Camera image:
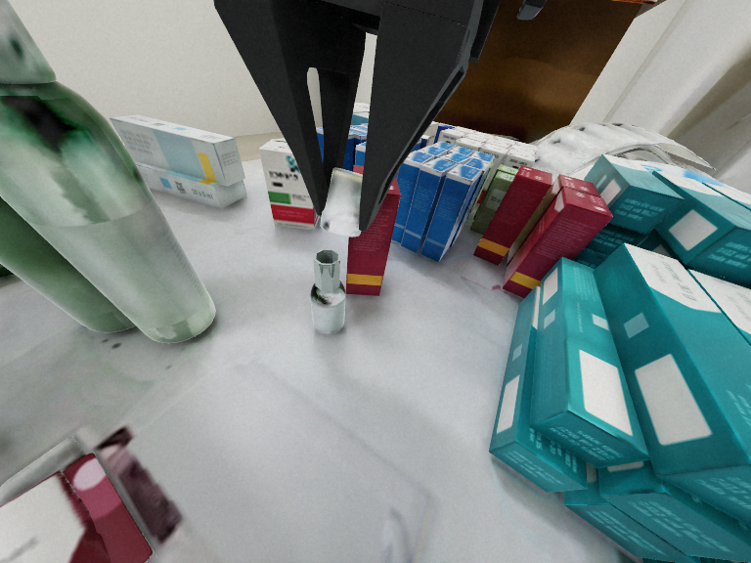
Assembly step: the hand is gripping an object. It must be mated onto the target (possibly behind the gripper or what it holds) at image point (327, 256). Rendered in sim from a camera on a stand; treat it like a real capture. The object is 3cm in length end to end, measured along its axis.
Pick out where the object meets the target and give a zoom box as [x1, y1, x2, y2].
[240, 130, 410, 300]
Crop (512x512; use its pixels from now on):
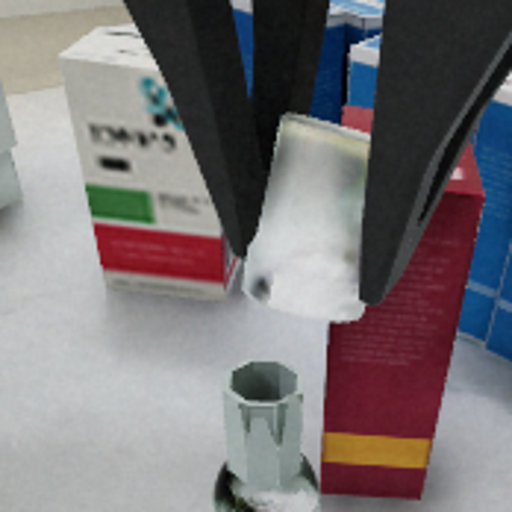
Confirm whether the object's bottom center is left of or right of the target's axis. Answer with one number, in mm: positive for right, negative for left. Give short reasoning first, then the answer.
Bottom at x=303, y=301, target at x=264, y=381
Gap along the axis ≈ 22.3 mm
Pushed straight on, it lands at x=301, y=395
Its miss has a component of 37.3 px right
Scale that way ≈ 4.9 px/mm
Offset = 37.3 / 4.9 = 7.6 mm
=> +7.6
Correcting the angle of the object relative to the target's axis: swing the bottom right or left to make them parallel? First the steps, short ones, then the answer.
Bottom at x=303, y=301
20 mm back along its center line: x=326, y=189
If it were straight, that would be at x=306, y=194
The difference has a component of 21.6 px right
At about 6.06 px/mm, that's 21.6 / 6.06 = 3.6 mm
Its rear end leans asin(3.6 / 20) = 10° that way, so its bottom points left
=> right
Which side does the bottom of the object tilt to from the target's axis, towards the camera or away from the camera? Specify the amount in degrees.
14 deg towards
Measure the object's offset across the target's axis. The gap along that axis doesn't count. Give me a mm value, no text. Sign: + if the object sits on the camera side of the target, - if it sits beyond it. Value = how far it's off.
4.4
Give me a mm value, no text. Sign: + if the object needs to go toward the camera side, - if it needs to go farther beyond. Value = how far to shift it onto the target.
-4.4
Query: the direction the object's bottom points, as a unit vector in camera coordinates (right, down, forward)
[-0.27, 0.85, 0.46]
